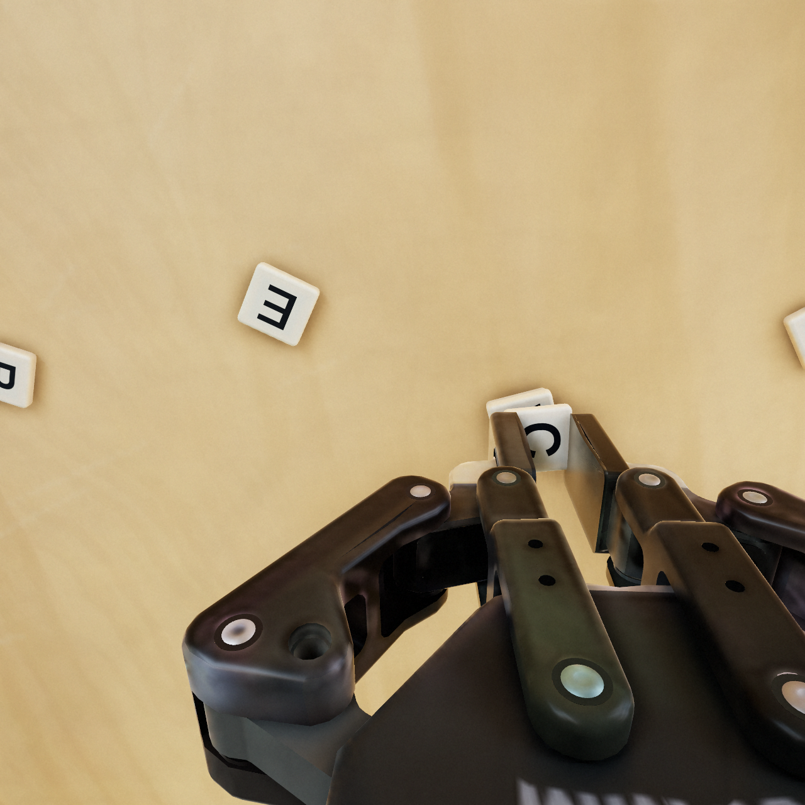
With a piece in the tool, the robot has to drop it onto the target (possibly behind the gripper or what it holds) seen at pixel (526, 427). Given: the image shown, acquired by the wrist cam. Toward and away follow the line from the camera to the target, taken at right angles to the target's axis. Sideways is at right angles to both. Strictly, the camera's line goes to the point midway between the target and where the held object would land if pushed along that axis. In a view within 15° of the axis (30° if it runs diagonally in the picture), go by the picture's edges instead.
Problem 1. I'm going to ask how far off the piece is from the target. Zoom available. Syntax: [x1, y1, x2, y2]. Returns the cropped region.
[490, 340, 640, 490]
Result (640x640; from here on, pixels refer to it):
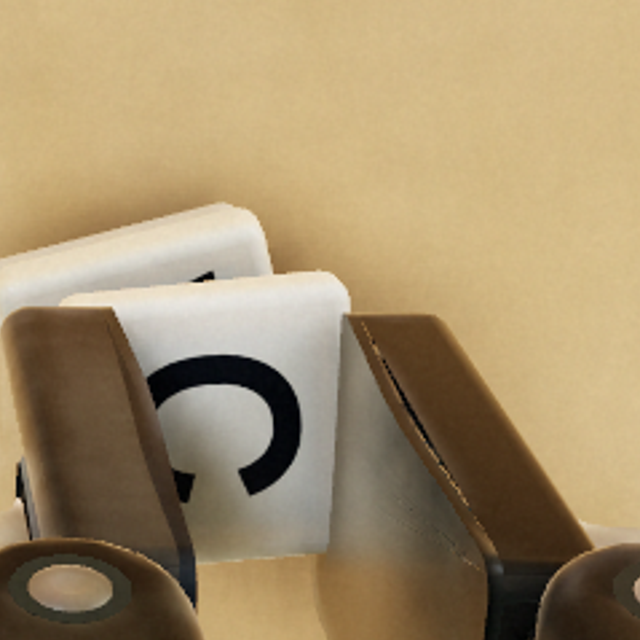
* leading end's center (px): (202, 413)
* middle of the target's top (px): (155, 374)
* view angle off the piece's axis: 21°
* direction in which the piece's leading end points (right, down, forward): [0.05, -0.26, 0.96]
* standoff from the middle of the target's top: 8 mm
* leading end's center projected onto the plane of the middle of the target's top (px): (184, 361)
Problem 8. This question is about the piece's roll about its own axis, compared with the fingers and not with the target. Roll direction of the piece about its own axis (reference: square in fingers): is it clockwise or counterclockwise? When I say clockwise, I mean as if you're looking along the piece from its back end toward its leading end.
counterclockwise
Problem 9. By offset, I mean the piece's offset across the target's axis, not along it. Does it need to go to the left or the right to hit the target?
left
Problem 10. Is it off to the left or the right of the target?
right
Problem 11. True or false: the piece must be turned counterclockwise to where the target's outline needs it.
True
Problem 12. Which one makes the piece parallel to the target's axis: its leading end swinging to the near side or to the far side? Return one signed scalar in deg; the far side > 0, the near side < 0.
-9
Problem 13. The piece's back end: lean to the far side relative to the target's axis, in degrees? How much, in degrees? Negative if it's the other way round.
-9
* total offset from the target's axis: 2 mm
